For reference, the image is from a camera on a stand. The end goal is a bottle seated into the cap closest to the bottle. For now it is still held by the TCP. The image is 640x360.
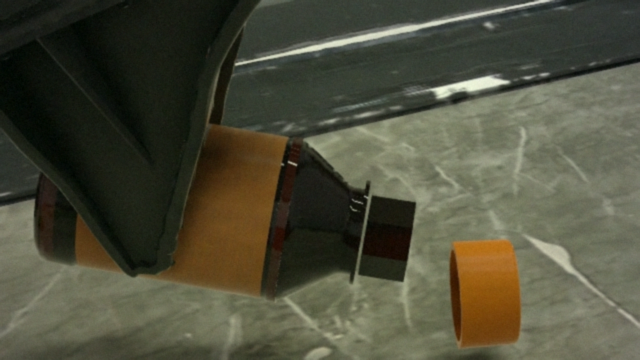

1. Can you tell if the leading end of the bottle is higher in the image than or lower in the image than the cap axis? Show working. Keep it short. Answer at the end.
Leading end at (410, 240), cap at (455, 295)
Gap along the axis ≈ 10.9 mm
Pushed straight in, it lands at (451, 238)
Its miss has a component of 57.3 px up in the image
Scale that way ≈ 3.79 px/mm
Offset = 57.3 / 3.79 = 15.1 mm
Final answer: higher
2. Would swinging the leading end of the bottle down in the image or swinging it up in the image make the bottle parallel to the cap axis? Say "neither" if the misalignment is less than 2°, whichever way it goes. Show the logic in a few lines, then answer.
Leading end at (410, 240)
50 mm back along its center line: (224, 208)
If it were straight, that would be at (221, 252)
The difference has a component of 44.4 px up in the image
At about 3.78 px/mm, that's 44.4 / 3.78 = 11.7 mm
Its rear end leans asin(11.7 / 50) = 14° that way, so its leading end points down in the image
Final answer: up
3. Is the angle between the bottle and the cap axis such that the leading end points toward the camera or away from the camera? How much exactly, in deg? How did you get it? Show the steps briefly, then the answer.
If it were straight, the bottle would be seen about 86° from end-on
It's seen about 88° from end-on
Its rear end leans 88 - 86 = 2° away from the camera, so its leading end points toward the camera
Final answer: toward, 2°
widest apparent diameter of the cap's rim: 92 px
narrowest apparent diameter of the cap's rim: 9 px
